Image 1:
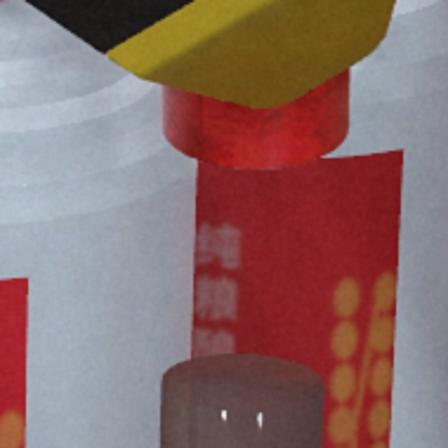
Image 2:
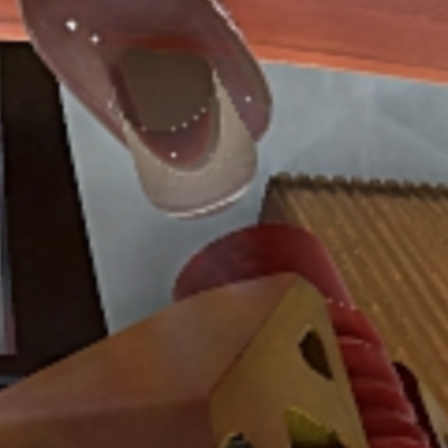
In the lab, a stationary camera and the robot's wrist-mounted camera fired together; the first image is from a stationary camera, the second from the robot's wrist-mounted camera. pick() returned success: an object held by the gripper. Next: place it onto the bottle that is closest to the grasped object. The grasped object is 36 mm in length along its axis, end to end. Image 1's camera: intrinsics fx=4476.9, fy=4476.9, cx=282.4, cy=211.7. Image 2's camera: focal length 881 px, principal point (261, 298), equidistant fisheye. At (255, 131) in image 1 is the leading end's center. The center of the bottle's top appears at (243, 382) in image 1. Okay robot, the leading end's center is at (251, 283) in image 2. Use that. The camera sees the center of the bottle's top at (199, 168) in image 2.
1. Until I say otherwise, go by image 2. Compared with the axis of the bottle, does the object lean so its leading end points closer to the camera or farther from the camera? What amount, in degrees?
closer, 8°
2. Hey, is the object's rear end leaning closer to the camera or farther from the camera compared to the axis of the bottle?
farther
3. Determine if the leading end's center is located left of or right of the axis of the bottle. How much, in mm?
right, 0.3 mm
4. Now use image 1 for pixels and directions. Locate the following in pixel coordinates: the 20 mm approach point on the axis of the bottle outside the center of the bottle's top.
(248, 214)
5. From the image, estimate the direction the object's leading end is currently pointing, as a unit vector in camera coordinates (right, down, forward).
[-0.01, 0.89, 0.45]
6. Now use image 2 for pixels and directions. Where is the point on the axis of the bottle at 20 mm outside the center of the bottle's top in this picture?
(230, 242)
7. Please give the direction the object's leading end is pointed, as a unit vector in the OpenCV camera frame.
[-0.29, -0.71, 0.64]
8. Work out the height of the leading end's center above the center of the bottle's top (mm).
29.6 mm
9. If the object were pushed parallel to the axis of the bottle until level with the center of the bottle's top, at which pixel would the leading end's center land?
(200, 165)
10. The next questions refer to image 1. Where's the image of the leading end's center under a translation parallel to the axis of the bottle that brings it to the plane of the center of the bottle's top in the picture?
(246, 381)
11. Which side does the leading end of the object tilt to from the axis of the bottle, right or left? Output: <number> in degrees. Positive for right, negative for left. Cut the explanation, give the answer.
1
